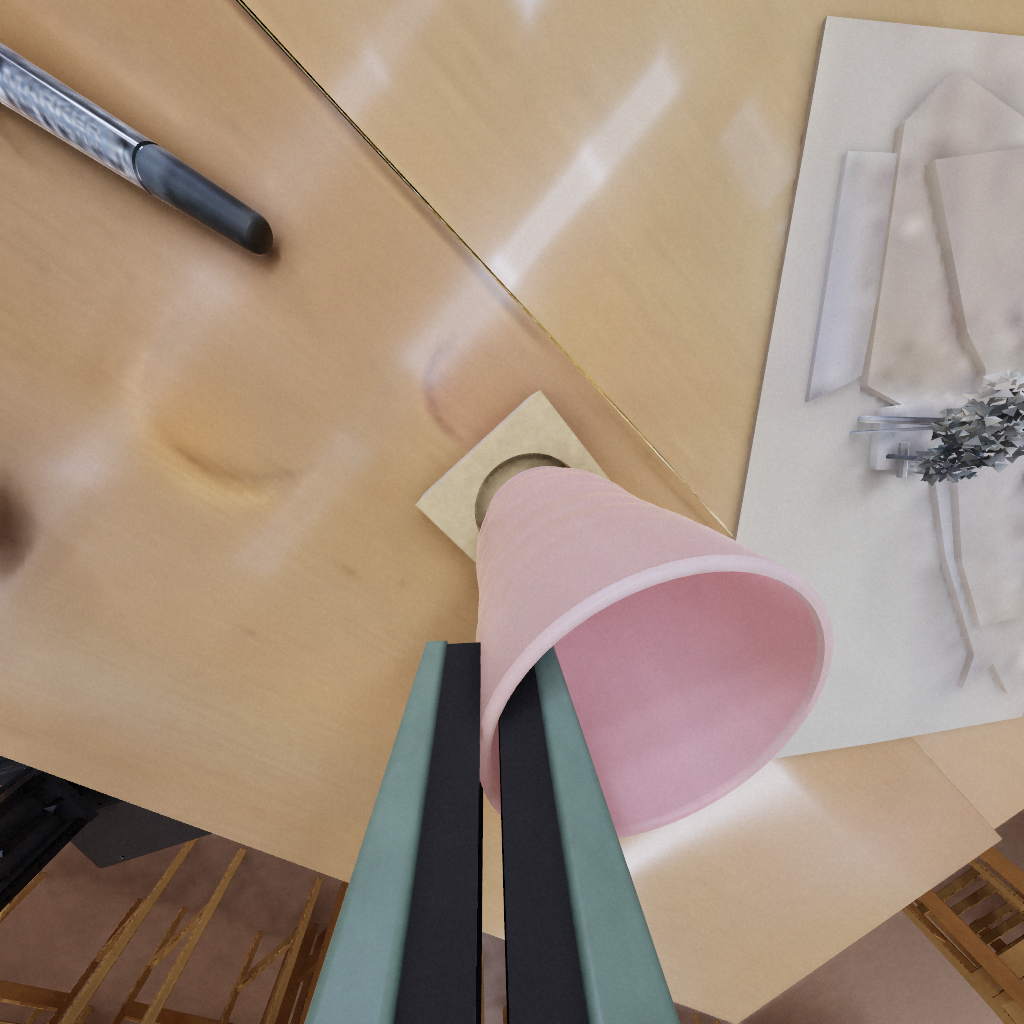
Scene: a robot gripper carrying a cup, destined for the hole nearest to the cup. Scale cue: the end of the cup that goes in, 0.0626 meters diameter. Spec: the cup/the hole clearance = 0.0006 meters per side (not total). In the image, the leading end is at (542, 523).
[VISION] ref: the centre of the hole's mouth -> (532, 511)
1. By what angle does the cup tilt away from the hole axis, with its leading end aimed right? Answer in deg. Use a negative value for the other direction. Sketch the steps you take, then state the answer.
Leading end at (542, 523)
50 mm back along its center line: (581, 576)
If it were straight, that would be at (572, 566)
The difference has a component of 10.2 px right
At about 2.75 px/mm, that's 10.2 / 2.75 = 3.7 mm
Its rear end leans asin(3.7 / 50) = 4° that way, so its leading end points left
Answer: -4

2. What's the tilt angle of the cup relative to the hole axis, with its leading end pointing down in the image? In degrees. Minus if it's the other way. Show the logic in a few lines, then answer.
Leading end at (542, 523)
50 mm back along its center line: (581, 576)
If it were straight, that would be at (572, 566)
The difference has a component of 11.7 px down in the image
At about 2.58 px/mm, that's 11.7 / 2.58 = 4.5 mm
Its rear end leans asin(4.5 / 50) = 5° that way, so its leading end points up in the image
Answer: -5

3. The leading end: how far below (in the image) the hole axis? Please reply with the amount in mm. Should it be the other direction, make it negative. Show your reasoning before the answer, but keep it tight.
Leading end at (542, 523), hole at (532, 511)
Gap along the axis ≈ 17.8 mm
Pushed straight in, it lands at (536, 514)
Its miss has a component of 3.2 px down in the image
Scale that way ≈ 1.72 px/mm
Offset = 3.2 / 1.72 = 1.9 mm
Answer: 1.9

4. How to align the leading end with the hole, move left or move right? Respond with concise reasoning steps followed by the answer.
Leading end at (542, 523), hole at (532, 511)
Gap along the axis ≈ 17.8 mm
Pushed straight in, it lands at (536, 514)
Its miss has a component of 4.1 px right
Scale that way ≈ 1.76 px/mm
Offset = 4.1 / 1.76 = 2.3 mm
Answer: left
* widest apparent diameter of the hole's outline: 114 px
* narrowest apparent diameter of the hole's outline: 108 px
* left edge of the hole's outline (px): (474, 512)
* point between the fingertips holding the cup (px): (490, 682)
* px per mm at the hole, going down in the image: 1.7
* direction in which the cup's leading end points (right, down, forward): [-0.19, -0.35, 0.92]
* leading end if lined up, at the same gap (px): (538, 520)
